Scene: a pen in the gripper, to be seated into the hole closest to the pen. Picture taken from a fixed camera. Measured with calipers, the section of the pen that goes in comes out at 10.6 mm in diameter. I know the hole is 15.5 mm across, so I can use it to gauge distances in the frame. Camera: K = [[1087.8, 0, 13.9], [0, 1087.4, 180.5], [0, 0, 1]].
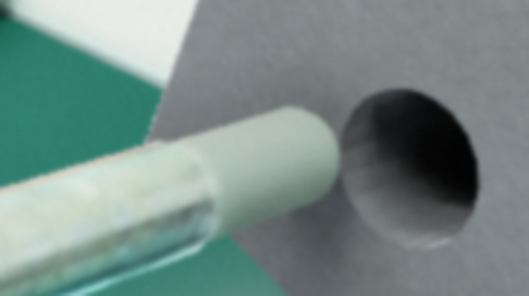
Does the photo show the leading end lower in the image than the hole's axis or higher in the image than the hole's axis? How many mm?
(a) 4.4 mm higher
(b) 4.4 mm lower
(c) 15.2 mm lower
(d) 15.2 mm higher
a
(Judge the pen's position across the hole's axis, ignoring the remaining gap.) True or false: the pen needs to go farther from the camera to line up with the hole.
False
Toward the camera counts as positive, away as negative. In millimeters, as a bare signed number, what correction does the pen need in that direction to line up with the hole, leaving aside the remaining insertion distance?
7.6
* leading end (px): (307, 152)
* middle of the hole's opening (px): (404, 169)
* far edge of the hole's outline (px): (344, 186)
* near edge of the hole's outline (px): (473, 148)
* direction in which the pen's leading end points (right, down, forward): [0.82, -0.25, 0.52]
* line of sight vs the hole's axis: 39 degrees
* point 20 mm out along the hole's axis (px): (256, 218)
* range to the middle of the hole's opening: 11.0 cm
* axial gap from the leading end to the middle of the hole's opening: 3.6 mm
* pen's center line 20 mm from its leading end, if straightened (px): (156, 197)
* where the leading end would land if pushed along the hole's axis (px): (331, 144)
